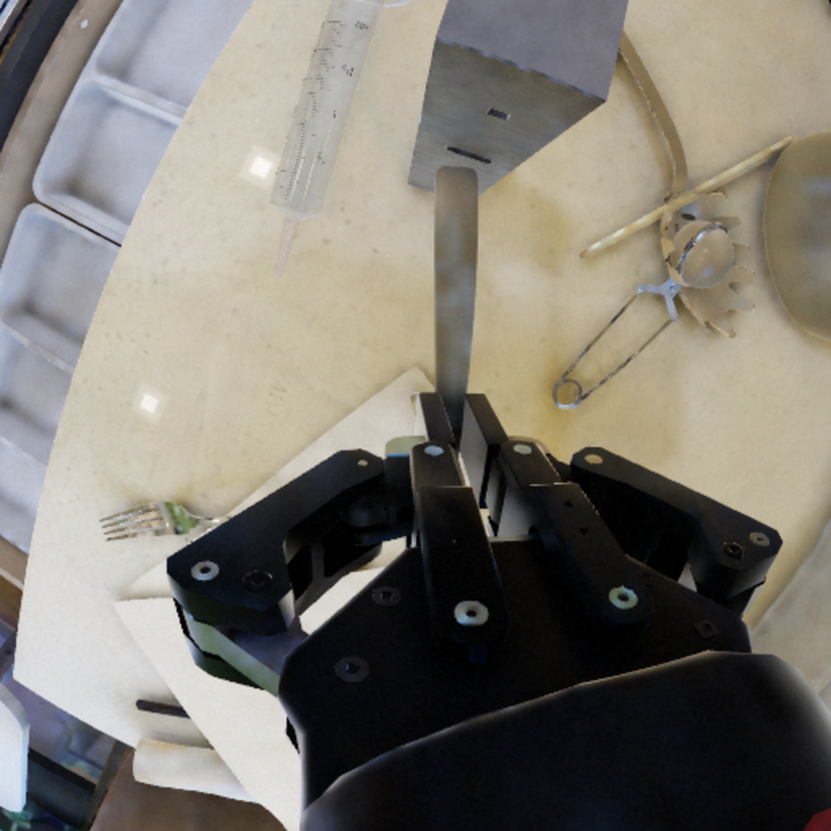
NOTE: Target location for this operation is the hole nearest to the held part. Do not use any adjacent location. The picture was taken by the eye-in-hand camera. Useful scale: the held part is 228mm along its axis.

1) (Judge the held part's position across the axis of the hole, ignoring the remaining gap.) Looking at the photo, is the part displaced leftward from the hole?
Yes
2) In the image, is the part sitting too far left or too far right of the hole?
Left
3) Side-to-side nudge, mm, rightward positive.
3.0 mm
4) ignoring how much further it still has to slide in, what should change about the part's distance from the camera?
make it farther
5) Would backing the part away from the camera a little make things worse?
No
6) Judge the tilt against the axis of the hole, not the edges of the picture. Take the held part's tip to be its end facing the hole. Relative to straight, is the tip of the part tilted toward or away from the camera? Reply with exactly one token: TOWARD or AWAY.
AWAY
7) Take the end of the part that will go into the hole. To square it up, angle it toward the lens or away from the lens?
Toward the lens
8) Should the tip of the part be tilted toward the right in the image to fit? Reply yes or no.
yes
